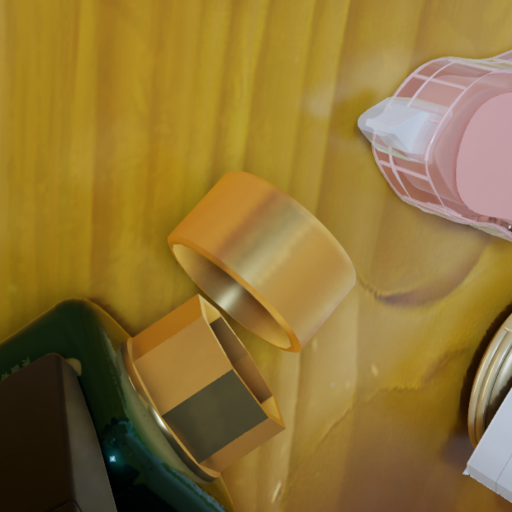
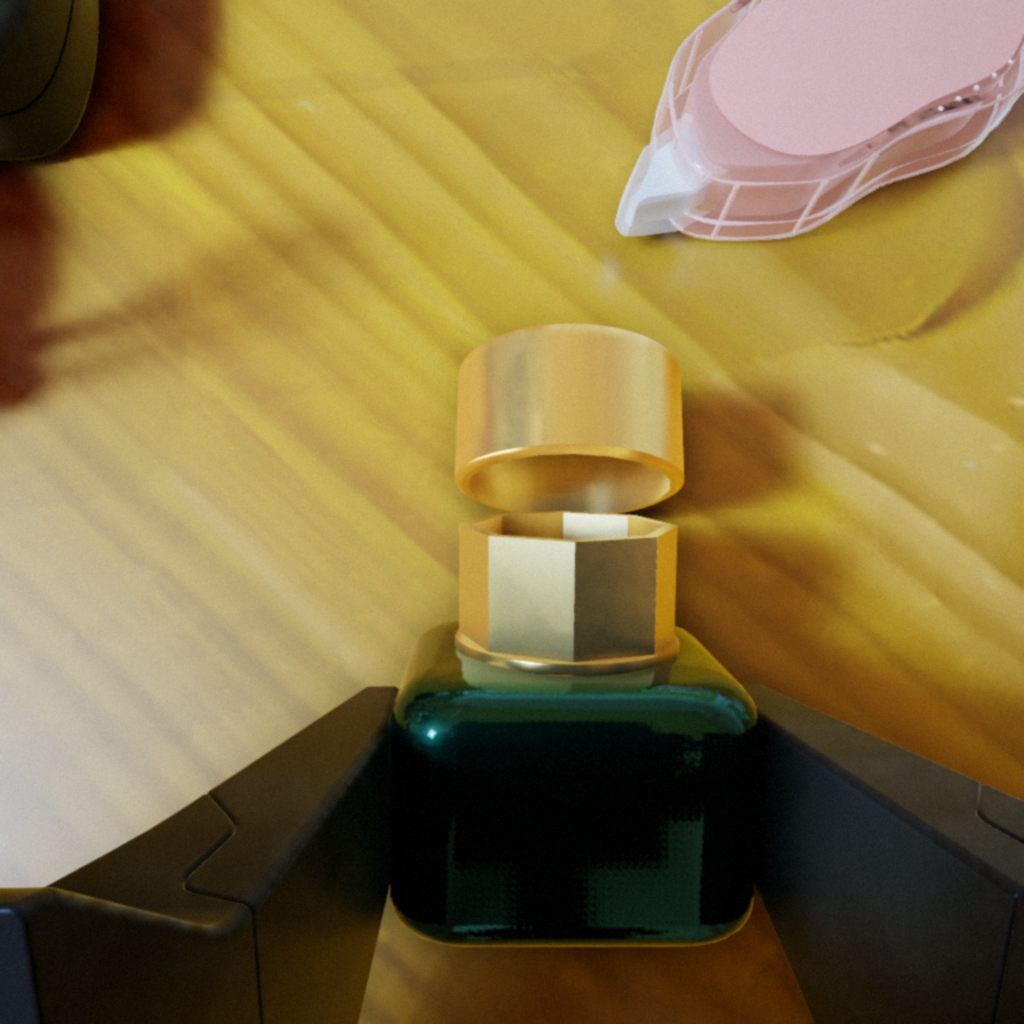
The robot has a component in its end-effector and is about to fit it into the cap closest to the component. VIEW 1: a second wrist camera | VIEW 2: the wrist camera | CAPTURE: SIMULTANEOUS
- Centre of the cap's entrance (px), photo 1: (230, 297)
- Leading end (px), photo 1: (243, 358)
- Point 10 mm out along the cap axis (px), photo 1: (193, 340)
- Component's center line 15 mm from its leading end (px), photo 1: (167, 411)
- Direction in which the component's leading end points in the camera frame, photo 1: [0.82, -0.57, -0.02]
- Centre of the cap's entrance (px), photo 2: (568, 488)
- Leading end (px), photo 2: (568, 521)
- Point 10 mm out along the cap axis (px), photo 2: (568, 561)
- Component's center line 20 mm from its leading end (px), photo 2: (564, 687)
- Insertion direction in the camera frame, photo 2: [0.02, -0.96, 0.28]
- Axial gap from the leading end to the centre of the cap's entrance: 8 mm
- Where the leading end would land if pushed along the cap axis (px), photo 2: (568, 456)
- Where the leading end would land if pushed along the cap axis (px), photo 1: (275, 321)

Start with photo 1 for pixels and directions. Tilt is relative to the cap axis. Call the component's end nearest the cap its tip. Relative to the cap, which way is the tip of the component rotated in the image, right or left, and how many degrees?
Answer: Right, 15 degrees

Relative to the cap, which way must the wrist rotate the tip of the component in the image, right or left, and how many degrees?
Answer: Left, 15 degrees

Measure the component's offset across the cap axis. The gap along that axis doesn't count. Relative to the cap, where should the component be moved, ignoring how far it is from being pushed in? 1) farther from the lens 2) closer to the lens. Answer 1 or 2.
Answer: 1

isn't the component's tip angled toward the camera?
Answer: yes

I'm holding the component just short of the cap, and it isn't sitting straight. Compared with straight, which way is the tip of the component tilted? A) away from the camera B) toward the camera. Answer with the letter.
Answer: B
